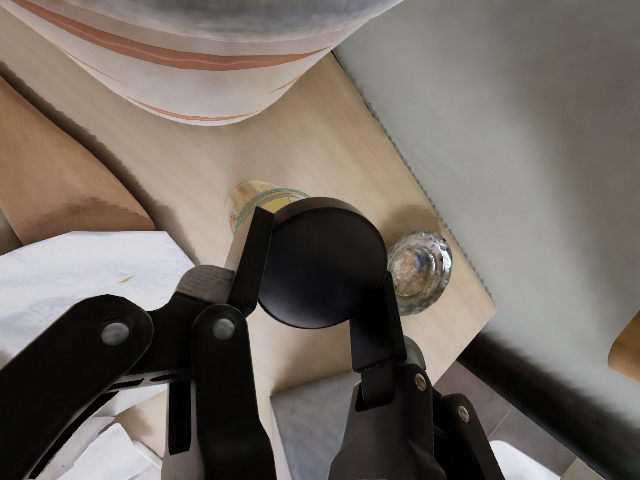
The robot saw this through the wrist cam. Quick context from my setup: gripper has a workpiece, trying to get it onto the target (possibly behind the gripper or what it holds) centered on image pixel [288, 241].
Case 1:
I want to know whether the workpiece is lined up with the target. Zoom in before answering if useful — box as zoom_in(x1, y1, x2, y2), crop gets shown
zoom_in(190, 160, 390, 360)
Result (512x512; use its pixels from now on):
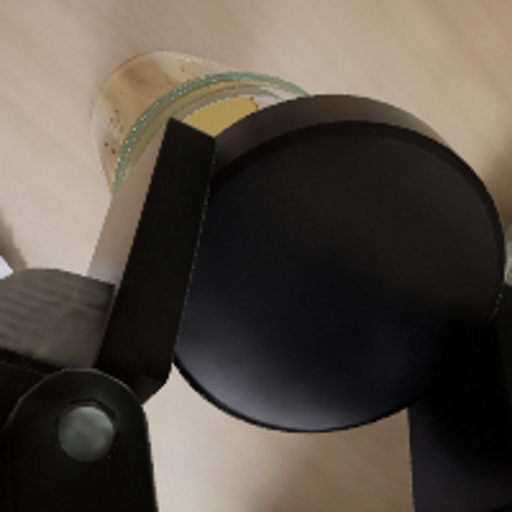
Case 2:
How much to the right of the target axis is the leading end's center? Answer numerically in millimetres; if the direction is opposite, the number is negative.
4.1
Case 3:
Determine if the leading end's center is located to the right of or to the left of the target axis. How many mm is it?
right, 4.1 mm
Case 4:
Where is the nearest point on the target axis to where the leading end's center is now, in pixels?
[297, 252]
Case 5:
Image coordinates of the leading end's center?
[322, 253]
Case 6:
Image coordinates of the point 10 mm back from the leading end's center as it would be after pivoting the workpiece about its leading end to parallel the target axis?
[347, 275]
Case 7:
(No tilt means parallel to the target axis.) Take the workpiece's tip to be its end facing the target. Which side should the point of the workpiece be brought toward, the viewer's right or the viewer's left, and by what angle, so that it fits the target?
The viewer's left, 9°
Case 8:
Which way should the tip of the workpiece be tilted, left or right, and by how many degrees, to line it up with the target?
Left, 9 degrees
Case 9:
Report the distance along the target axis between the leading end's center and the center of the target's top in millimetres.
25.4 mm
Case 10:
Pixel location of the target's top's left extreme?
[124, 222]
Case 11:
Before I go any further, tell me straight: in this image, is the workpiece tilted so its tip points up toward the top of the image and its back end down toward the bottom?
Yes
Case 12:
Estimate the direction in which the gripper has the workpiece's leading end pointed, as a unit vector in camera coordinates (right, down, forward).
[-0.22, -0.41, 0.89]
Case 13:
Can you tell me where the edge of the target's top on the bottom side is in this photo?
[257, 323]
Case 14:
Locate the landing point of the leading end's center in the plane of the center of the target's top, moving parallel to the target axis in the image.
[274, 210]
